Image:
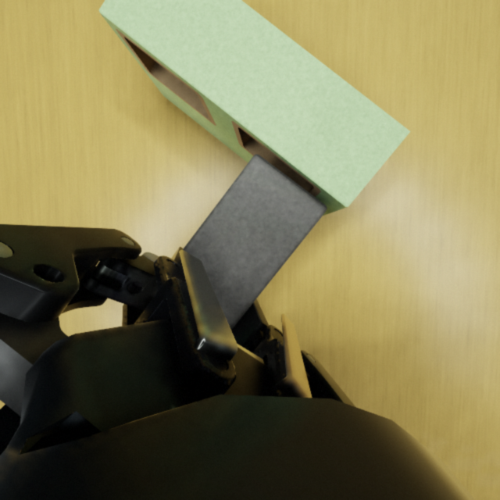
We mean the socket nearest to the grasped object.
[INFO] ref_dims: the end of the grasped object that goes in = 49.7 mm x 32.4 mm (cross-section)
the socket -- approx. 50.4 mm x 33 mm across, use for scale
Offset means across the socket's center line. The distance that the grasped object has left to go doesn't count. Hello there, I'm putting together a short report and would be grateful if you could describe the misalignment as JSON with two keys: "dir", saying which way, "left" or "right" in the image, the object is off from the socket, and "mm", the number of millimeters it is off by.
{"dir": "right", "mm": 13.9}
